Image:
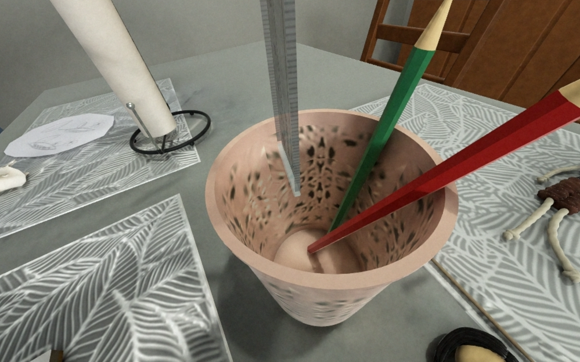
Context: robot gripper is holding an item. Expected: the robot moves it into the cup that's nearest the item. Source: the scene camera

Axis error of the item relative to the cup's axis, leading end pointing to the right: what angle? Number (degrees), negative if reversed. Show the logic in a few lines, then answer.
Leading end at (287, 171)
30 mm back along its center line: (281, 93)
If it were straight, that would be at (278, 94)
The difference has a component of 2.4 px to the right
At about 3.54 px/mm, that's 2.4 / 3.54 = 0.7 mm
Its top leans asin(0.7 / 30) = 1° that way, so its leading end points to the left
Answer: -1
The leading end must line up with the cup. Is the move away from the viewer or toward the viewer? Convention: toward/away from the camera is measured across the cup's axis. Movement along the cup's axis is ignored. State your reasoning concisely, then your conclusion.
Leading end at (287, 171), cup at (320, 162)
Gap along the axis ≈ 1.7 mm
Pushed straight in, it lands at (288, 174)
Its miss has a component of 9.9 px toward the viewer
Scale that way ≈ 1.7 px/mm
Offset = 9.9 / 1.7 = 5.8 mm
Answer: away
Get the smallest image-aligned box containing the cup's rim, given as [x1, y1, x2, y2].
[215, 111, 443, 273]
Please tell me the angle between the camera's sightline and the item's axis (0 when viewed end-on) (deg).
46 degrees
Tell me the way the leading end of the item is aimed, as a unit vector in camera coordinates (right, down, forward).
[0.07, 0.70, 0.71]
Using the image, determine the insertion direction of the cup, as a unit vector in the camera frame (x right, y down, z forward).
[0.09, 0.70, 0.71]
